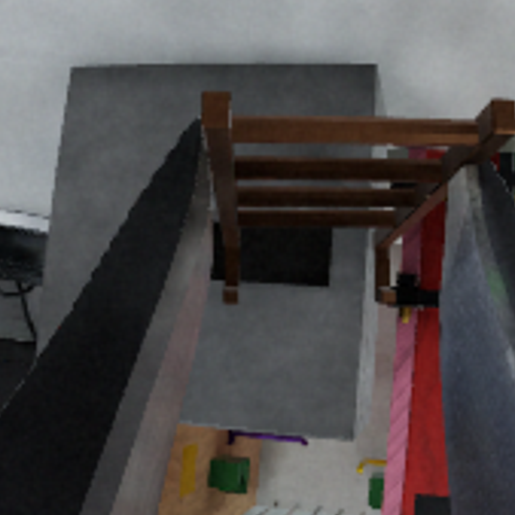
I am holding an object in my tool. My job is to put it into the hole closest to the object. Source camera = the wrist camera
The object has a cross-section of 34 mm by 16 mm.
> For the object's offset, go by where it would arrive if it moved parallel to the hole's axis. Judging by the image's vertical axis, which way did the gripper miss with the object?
Down
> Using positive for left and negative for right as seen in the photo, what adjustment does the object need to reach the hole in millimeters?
+14 mm
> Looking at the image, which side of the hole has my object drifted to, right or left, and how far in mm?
Right, 14 mm
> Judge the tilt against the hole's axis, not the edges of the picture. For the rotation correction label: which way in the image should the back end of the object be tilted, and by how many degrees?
Left, 13°
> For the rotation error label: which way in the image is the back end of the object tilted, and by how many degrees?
Right, 13°
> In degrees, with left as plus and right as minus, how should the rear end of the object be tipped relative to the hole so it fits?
+13°
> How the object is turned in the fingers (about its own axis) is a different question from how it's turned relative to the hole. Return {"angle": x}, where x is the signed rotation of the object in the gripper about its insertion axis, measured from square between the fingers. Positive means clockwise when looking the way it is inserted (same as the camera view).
{"angle": -5}
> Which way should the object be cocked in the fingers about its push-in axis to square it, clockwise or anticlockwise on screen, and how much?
clockwise, 5°
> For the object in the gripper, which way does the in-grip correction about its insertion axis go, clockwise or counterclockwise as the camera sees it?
clockwise
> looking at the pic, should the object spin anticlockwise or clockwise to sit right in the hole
clockwise
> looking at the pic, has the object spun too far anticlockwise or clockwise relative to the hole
anticlockwise
